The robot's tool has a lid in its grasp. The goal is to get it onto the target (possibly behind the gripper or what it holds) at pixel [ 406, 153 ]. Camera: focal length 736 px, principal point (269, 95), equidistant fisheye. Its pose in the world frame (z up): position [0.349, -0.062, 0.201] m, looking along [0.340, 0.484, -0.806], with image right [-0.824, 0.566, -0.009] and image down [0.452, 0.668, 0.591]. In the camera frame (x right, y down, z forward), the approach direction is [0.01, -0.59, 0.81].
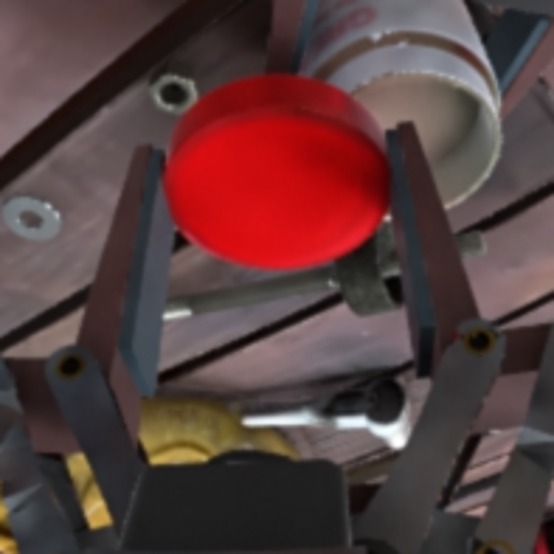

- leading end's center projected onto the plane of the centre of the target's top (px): (277, 154)
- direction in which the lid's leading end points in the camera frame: [0.00, -0.61, 0.79]

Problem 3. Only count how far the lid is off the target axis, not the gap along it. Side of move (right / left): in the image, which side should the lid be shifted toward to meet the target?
Right

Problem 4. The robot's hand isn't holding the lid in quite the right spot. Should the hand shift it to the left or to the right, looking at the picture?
It should shift it to the right.
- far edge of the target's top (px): (408, 220)

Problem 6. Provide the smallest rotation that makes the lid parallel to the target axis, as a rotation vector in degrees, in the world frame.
[1, 0, 0]
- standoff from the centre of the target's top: 3 mm

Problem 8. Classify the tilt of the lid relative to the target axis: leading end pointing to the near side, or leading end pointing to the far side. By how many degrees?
1.1° to the near side

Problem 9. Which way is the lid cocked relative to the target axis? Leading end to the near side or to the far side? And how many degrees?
1.1° to the near side

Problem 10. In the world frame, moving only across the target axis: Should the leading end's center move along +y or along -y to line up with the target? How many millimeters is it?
18 mm +y

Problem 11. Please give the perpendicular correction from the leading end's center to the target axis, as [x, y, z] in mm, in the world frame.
[-28.0, 18.5, 0.0]
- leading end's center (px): (277, 162)
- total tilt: 1.2°
